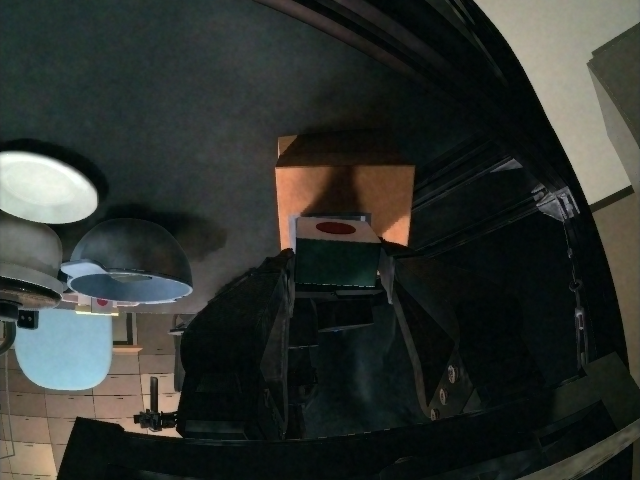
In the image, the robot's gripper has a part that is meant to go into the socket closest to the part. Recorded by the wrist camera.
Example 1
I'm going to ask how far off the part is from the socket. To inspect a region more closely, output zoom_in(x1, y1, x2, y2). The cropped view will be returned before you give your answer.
zoom_in(280, 170, 410, 300)
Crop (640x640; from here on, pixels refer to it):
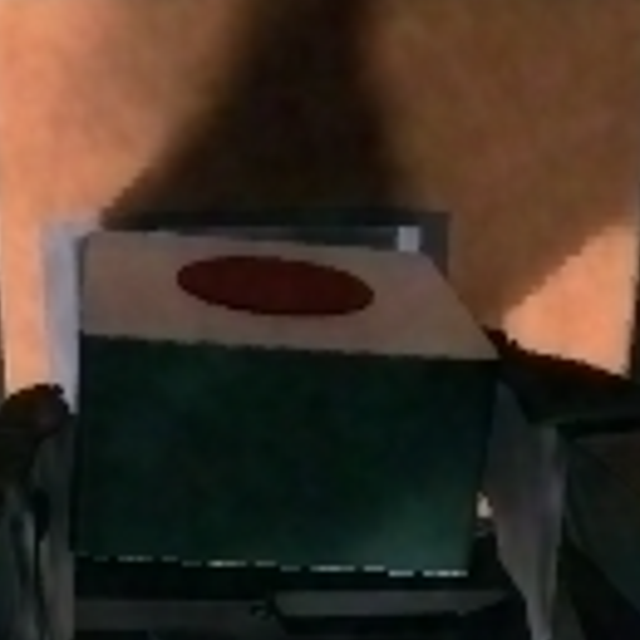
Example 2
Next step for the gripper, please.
Tilt the part's rear end 9 deg further from the camera, pivoting on its leading end. Twist it 6 deg anticlockwise, as seen from its rear end. Then slide it straight in.
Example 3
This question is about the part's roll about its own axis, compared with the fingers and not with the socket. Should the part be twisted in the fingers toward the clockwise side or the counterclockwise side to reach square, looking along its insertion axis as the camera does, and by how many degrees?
the counterclockwise side, 9 degrees
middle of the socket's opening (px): (247, 321)
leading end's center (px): (249, 332)
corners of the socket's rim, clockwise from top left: (70, 233), (420, 221), (411, 404), (81, 417)
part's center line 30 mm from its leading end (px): (274, 435)
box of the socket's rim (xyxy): [70, 221, 420, 417]
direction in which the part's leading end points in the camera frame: [-0.04, -0.31, 0.95]
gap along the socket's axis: 3 mm
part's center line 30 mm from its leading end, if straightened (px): (274, 484)
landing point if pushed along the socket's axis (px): (247, 321)
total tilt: 9 deg
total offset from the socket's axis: 0 mm
